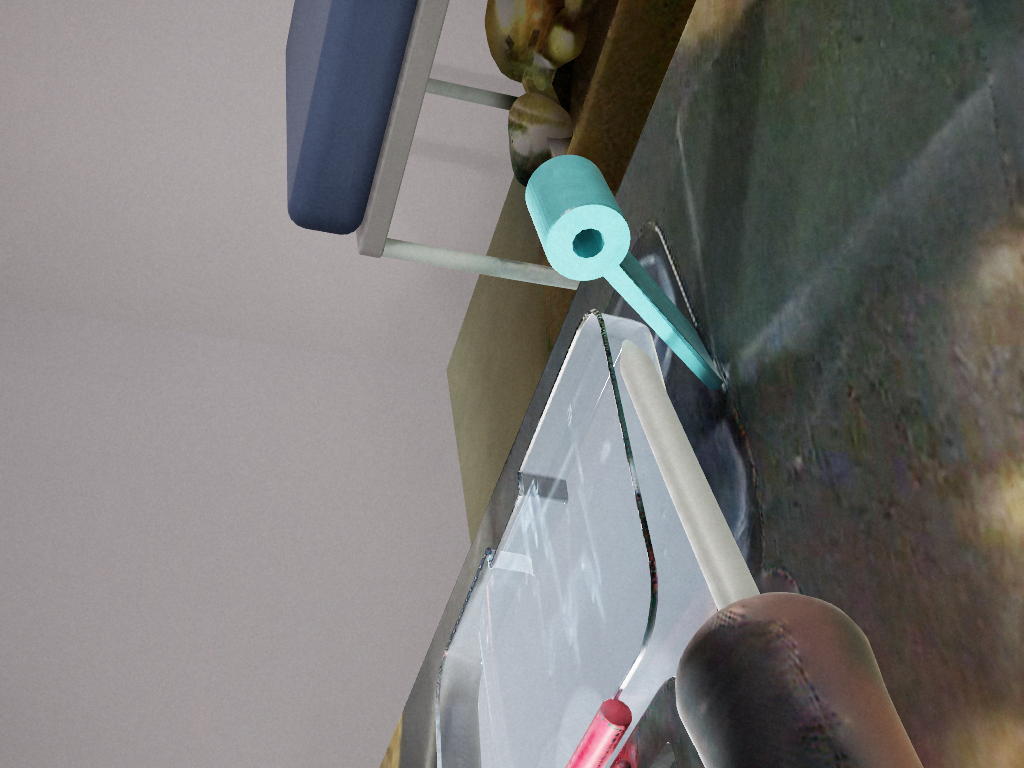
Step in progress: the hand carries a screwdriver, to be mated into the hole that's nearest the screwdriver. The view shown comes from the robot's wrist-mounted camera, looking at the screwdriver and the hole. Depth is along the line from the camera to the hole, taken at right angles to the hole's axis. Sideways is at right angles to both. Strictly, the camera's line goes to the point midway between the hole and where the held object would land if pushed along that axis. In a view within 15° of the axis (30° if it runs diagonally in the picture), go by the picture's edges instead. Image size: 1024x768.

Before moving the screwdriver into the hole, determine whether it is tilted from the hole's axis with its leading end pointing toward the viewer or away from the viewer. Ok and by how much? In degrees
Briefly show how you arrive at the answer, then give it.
Leading end at (626, 343)
50 mm back along its center line: (699, 518)
If it were straight, that would be at (713, 539)
The difference has a component of 23.5 px toward the viewer
At about 5.14 px/mm, that's 23.5 / 5.14 = 4.6 mm
Its back end leans asin(4.6 / 50) = 5° that way, so its leading end points away from the viewer
Answer: away, 5°

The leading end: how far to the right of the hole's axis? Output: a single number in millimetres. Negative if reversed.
-1.1

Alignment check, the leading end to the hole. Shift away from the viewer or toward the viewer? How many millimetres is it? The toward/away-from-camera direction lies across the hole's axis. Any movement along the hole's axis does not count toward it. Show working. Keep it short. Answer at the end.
Leading end at (626, 343), hole at (588, 243)
Gap along the axis ≈ 40.7 mm
Pushed straight in, it lands at (577, 232)
Its miss has a component of 14.6 px toward the viewer
Scale that way ≈ 4.3 px/mm
Offset = 14.6 / 4.3 = 3.4 mm
Answer: away, 3.4 mm

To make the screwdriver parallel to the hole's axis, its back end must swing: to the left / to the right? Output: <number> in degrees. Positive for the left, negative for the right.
-1

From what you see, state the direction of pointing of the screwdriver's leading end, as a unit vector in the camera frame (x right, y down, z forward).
[-0.12, -0.51, 0.85]

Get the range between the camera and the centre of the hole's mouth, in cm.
24.4 cm

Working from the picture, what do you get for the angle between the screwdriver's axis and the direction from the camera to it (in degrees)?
31°

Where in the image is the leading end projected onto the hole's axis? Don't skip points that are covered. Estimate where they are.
(638, 354)
